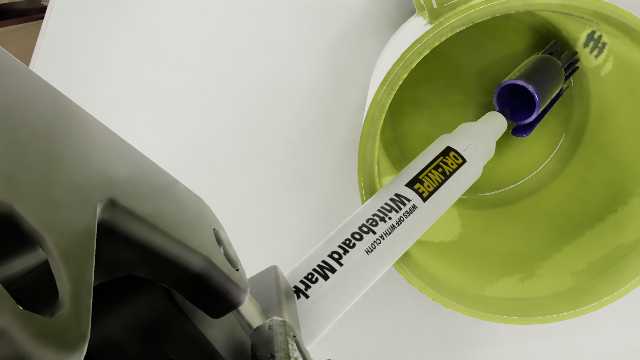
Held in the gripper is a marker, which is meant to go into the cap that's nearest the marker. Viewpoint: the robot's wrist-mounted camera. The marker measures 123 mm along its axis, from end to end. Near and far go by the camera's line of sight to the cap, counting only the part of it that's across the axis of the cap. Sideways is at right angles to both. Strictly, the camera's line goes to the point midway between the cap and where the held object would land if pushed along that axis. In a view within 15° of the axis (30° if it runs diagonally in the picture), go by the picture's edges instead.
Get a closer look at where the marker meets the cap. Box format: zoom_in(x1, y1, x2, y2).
zoom_in(470, 0, 620, 150)
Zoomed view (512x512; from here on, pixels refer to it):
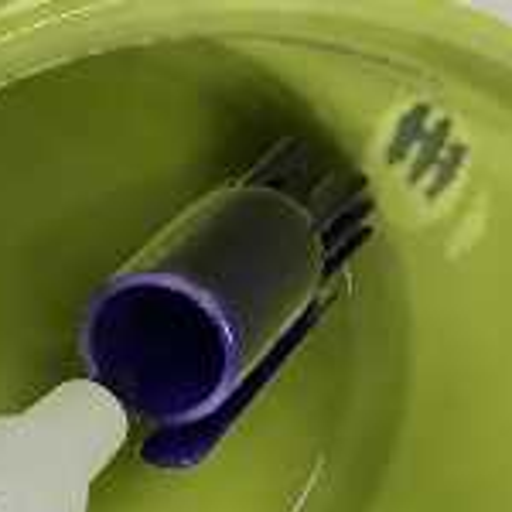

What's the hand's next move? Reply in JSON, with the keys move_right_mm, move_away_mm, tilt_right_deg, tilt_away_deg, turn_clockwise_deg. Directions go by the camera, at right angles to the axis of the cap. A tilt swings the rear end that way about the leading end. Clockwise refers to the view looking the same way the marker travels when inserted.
{"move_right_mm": -0.1, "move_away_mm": 8.0, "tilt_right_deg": 1, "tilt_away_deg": -5, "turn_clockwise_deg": 0}
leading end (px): [130, 378]
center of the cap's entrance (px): [155, 350]
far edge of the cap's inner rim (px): [113, 393]
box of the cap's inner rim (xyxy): [89, 284, 224, 413]
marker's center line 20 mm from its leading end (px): [12, 489]
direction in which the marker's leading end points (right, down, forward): [0.64, -0.51, 0.58]
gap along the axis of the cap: 18 mm
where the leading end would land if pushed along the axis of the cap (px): [210, 296]
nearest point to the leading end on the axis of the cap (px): [74, 432]
